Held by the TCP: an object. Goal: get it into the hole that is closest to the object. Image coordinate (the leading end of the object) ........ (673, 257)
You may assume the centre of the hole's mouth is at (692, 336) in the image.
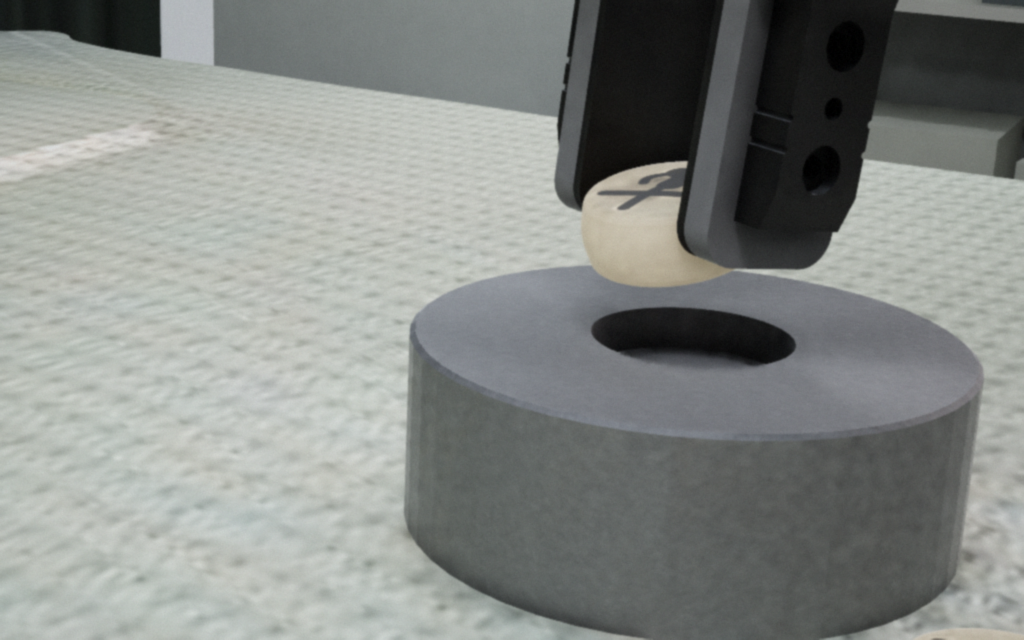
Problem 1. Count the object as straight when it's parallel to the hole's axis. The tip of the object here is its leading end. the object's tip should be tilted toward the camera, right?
yes
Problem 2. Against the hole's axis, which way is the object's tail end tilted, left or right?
left
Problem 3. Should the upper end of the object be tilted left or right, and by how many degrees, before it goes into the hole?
Right, 10 degrees
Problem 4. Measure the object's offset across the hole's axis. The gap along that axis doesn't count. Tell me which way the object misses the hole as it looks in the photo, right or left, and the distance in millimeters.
Left, 4 millimeters
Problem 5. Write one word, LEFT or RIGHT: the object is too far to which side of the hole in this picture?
LEFT
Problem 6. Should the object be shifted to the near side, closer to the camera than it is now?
No
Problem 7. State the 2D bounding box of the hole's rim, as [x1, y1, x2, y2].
[591, 307, 795, 368]
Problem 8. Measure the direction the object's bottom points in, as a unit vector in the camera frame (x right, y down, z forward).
[0.14, 0.91, 0.39]
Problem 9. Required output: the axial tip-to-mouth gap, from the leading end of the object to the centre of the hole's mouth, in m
0.012
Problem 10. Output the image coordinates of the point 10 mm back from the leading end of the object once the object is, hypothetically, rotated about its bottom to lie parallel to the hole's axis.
(678, 189)
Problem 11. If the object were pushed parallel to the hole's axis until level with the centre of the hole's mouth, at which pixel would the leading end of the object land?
(667, 339)
